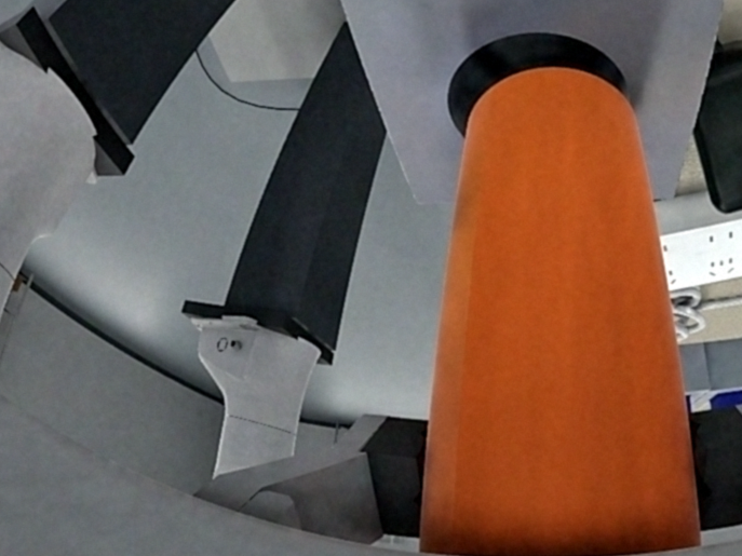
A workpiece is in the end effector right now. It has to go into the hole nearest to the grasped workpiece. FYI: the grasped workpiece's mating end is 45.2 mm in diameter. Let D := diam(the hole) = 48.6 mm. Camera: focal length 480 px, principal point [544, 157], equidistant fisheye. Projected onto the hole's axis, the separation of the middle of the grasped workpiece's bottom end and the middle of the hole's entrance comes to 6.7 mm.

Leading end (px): [552, 135]
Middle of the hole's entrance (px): [538, 107]
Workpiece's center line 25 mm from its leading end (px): [554, 209]
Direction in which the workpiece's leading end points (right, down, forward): [0.00, -0.71, 0.70]
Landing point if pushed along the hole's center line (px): [551, 118]

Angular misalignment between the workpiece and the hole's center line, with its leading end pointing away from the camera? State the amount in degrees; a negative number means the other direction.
4

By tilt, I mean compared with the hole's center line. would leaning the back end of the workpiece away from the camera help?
yes

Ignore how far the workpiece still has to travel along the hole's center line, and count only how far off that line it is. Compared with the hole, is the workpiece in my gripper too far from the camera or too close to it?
It's too far from the camera.

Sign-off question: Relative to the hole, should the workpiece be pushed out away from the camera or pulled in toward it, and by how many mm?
In toward the camera, 4.2 mm

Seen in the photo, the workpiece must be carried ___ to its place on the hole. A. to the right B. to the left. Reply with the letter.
B

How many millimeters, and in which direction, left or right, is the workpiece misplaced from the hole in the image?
3.7 mm, right
